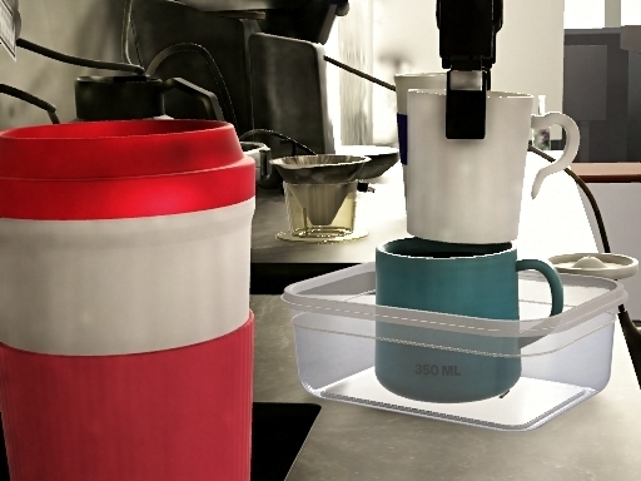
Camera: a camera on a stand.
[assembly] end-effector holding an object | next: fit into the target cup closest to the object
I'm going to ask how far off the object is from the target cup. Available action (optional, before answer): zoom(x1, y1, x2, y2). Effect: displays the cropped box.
zoom(320, 70, 580, 330)
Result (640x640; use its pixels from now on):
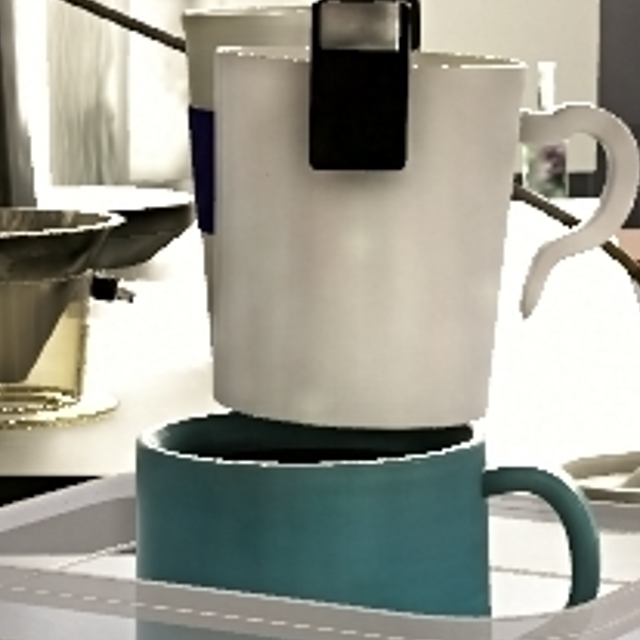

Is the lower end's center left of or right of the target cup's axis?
Right

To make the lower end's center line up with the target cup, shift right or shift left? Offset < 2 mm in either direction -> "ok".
Left

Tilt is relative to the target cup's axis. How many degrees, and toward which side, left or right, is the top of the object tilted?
4 degrees, right

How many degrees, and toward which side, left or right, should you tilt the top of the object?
4 degrees, left

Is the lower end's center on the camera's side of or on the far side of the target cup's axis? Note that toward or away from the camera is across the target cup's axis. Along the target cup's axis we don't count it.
Far side

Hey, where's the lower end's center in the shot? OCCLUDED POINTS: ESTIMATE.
[349, 405]

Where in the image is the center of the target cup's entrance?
[309, 434]

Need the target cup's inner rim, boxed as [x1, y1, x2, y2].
[150, 408, 470, 463]

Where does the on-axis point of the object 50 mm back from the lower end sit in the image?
[361, 196]

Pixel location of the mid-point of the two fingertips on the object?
[368, 189]

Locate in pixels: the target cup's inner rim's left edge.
[149, 436]

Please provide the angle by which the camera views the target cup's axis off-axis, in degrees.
80°

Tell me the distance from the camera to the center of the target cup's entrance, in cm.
72.4 cm

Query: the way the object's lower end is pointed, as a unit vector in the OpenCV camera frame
[-0.04, 0.98, 0.17]

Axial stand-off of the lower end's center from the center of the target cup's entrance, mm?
4 mm

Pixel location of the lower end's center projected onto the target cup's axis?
[309, 415]

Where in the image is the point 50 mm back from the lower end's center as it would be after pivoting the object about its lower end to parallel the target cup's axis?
[346, 195]

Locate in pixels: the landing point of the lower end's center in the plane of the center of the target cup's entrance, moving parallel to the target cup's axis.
[349, 423]

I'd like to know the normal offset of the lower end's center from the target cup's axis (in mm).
17 mm
